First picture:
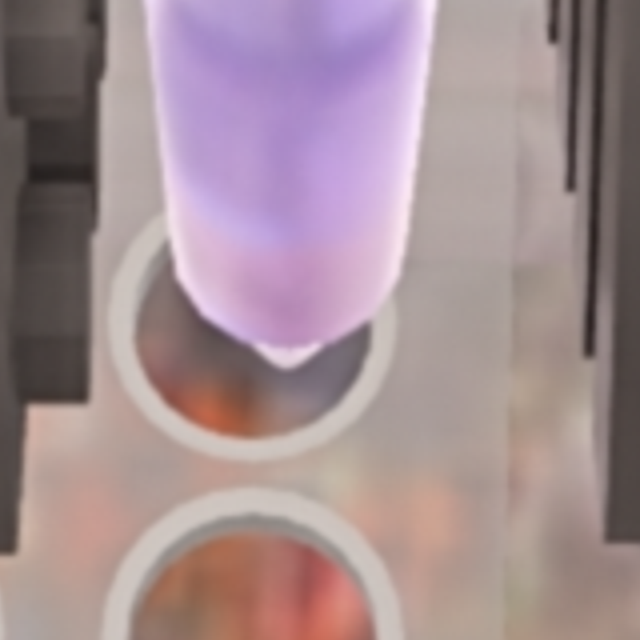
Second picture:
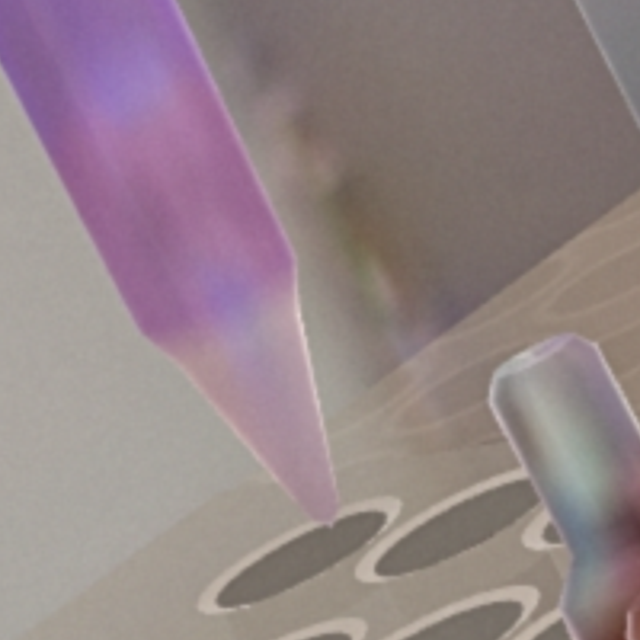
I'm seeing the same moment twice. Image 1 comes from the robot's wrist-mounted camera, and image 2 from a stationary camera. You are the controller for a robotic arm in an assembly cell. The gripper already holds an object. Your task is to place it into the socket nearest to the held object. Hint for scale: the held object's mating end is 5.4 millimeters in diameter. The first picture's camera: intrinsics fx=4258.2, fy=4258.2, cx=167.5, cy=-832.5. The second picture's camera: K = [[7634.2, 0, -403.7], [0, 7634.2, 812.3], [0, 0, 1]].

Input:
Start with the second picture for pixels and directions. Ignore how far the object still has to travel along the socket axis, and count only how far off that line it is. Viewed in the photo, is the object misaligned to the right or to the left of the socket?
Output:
Right
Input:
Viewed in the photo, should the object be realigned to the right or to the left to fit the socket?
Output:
Left
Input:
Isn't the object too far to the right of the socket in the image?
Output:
Yes
